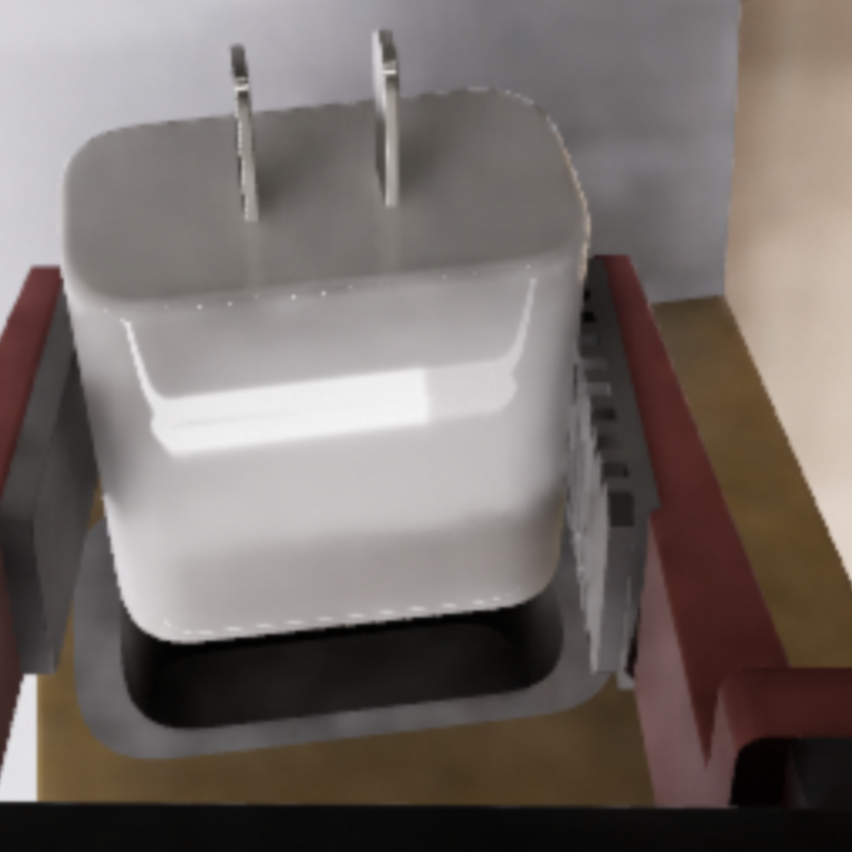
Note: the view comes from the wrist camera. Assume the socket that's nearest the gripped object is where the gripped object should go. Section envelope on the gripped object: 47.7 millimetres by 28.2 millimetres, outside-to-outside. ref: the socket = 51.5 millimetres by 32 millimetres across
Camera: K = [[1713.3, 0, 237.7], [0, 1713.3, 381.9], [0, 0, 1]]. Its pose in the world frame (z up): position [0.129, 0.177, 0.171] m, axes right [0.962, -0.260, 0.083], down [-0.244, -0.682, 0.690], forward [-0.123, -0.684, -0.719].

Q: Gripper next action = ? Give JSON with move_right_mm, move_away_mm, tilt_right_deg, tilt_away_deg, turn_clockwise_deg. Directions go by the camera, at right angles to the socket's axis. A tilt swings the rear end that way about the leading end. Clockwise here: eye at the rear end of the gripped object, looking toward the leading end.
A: {"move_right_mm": -0.2, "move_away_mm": 3.5, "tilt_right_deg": -1, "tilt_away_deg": 0, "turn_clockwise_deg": 0}

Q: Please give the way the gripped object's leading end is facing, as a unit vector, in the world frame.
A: [-0.19, -0.98, 0.01]

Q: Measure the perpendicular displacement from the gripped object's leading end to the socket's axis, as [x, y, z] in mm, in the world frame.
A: [0.1, 0.0, -3.5]

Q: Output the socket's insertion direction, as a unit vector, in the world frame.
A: [-0.18, -0.98, 0.00]

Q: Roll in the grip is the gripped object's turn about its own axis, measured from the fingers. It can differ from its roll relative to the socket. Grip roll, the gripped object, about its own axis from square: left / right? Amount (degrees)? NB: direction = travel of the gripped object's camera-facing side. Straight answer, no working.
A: Right, 8°

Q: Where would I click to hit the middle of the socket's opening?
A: (335, 599)

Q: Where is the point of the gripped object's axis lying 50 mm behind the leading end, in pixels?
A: (315, 175)

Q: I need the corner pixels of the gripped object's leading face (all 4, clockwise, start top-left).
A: (119, 472), (516, 428), (568, 609), (129, 658)

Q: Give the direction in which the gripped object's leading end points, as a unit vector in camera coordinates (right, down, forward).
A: [0.07, 0.72, 0.69]

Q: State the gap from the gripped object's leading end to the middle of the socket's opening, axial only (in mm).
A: 15.5 mm

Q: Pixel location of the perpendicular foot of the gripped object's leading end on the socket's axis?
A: (329, 513)

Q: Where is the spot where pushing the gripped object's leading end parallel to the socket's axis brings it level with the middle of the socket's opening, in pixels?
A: (338, 623)

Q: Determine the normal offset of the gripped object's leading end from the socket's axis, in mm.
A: 3.5 mm
